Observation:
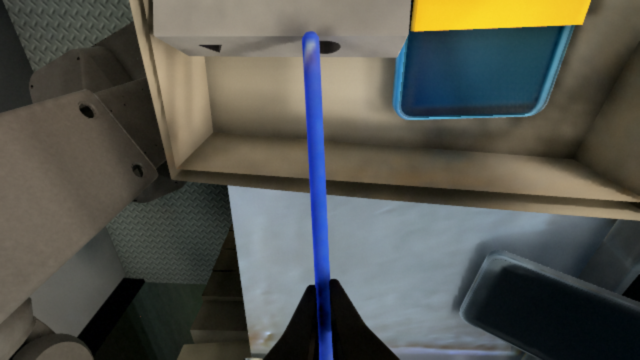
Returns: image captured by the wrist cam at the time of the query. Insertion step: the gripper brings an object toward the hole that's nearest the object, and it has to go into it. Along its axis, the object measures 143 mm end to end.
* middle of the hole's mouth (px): (324, 47)
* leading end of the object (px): (310, 32)
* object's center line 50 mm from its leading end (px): (317, 181)
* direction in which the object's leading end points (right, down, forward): [-0.05, -0.99, -0.14]
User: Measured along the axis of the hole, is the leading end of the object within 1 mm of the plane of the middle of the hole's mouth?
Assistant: yes
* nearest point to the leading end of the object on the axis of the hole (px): (324, 48)
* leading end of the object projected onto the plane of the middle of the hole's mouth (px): (310, 32)
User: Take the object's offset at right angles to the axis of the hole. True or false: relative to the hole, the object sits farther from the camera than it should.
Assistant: False
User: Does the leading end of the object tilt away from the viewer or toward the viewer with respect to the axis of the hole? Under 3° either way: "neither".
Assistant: neither
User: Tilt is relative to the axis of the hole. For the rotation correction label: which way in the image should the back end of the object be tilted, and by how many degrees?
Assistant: Left, 5°
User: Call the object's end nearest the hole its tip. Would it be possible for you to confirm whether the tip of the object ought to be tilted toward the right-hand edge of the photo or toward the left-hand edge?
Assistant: It ought to be tilted toward the right-hand edge.
